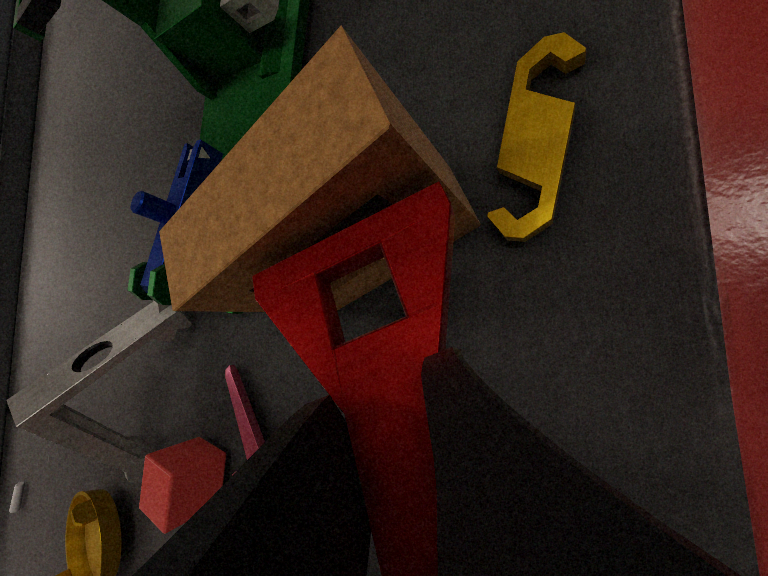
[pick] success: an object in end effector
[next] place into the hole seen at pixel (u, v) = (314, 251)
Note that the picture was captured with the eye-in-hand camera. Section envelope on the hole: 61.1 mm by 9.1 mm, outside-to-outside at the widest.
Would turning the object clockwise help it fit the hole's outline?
No.

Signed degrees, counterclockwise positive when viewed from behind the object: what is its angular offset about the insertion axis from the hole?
-15

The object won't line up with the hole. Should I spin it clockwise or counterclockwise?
Spin it 15° counterclockwise.

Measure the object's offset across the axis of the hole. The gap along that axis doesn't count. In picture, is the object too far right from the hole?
Yes

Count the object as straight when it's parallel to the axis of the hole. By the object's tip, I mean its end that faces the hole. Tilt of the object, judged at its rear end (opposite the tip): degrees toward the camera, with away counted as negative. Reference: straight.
8°

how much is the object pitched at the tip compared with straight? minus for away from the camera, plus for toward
-8°

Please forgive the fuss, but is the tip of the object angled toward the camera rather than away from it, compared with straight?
No

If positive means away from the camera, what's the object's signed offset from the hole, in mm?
-14.7 mm

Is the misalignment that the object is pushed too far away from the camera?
No

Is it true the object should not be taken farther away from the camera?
No

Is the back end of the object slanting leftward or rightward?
It slants leftward.
